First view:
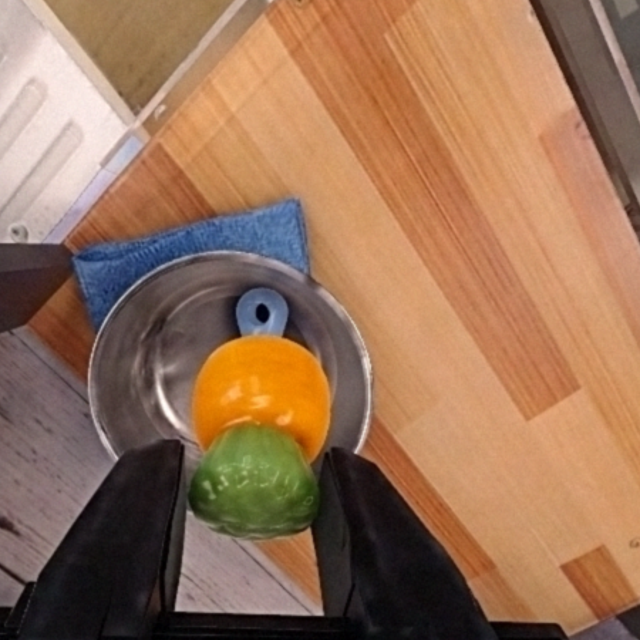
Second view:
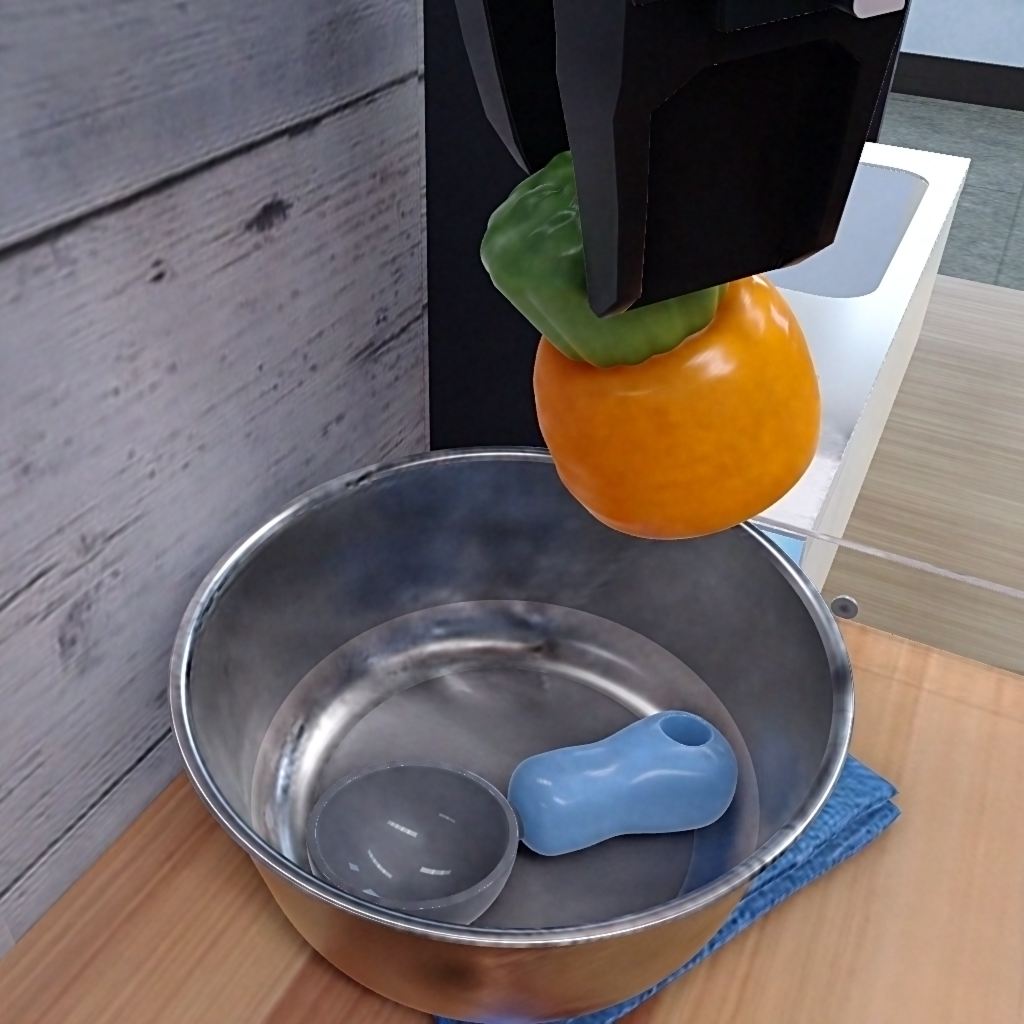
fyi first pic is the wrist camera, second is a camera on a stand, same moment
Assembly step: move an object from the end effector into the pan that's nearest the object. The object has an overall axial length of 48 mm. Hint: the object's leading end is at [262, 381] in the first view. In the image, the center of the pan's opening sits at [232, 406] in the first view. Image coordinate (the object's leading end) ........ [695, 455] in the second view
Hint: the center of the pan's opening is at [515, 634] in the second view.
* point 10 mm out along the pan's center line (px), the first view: [230, 415]
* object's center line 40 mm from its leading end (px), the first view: [257, 492]
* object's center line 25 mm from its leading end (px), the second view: [649, 324]
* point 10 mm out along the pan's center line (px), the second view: [517, 590]
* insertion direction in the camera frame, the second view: [-0.03, 0.80, 0.59]
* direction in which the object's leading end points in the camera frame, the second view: [0.36, 0.65, 0.66]
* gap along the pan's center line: 39.4 mm
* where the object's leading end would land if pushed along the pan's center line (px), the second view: [663, 647]
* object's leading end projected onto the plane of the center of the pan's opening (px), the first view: [263, 351]
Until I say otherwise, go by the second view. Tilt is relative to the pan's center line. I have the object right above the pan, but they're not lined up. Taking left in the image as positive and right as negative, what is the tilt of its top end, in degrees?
22°
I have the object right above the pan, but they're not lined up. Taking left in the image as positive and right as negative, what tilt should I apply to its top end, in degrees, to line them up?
-22°
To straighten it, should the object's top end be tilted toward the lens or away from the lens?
Away from the lens, 12 degrees.
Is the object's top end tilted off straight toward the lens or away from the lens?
Toward the lens, 12 degrees.
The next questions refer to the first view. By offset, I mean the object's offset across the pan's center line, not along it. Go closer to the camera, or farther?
Farther.
